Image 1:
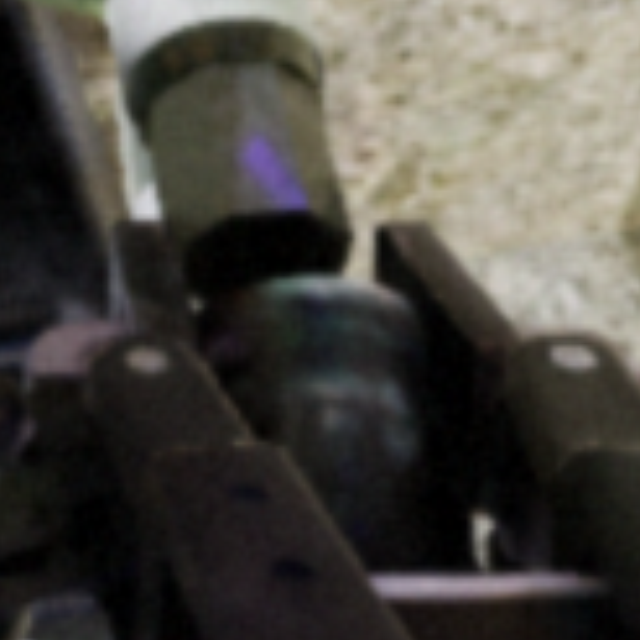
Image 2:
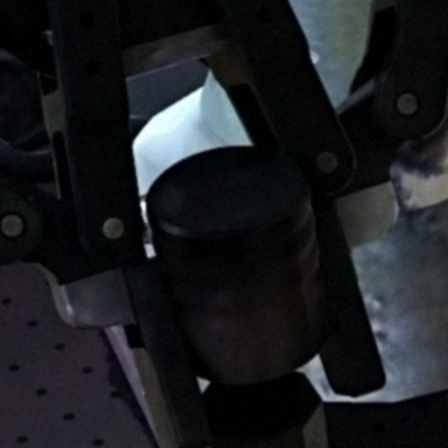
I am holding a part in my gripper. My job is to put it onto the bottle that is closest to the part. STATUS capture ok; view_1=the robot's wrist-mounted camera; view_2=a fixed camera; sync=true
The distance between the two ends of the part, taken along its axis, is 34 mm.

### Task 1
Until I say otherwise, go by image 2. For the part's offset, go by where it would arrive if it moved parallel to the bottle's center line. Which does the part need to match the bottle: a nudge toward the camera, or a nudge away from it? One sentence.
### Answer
It needs a nudge toward the camera.
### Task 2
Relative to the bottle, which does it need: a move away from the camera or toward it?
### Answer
toward
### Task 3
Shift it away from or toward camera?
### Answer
Toward
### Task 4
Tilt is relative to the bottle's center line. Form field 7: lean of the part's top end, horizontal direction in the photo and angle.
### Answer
Left, 2°
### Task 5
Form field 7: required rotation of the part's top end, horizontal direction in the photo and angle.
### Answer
Right, 2°
